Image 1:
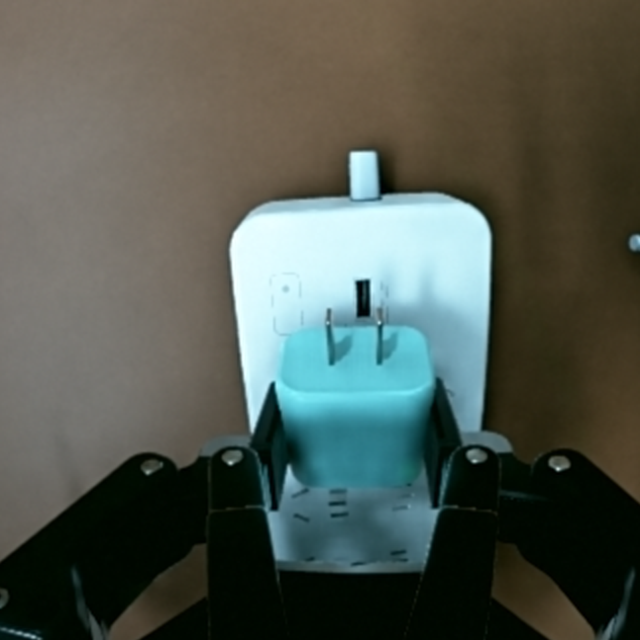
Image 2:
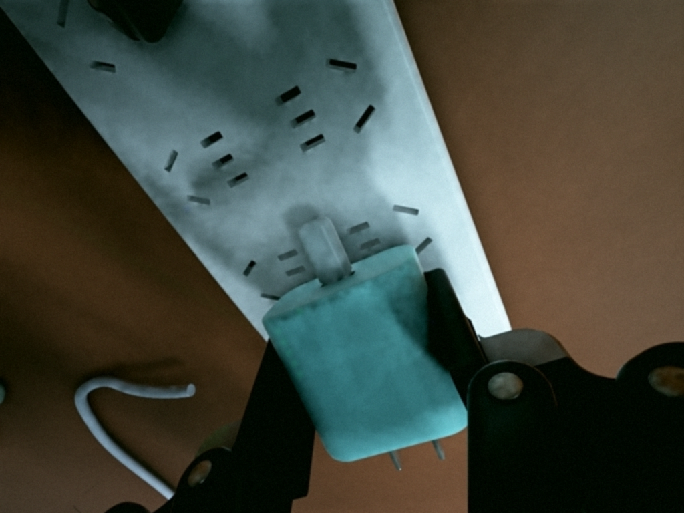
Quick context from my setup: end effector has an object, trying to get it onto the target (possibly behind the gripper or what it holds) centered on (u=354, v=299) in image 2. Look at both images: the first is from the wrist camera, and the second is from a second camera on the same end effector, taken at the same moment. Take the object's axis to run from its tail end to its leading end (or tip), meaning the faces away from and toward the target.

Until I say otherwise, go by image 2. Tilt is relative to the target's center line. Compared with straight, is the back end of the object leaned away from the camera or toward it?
Toward the camera
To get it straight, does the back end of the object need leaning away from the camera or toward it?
Away from the camera
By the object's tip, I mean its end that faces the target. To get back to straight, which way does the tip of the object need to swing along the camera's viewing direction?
Toward the camera
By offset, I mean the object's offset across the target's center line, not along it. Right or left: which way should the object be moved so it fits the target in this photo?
left
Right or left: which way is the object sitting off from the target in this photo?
right
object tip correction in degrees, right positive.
-3
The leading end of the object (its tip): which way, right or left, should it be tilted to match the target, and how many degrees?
Left, 3°
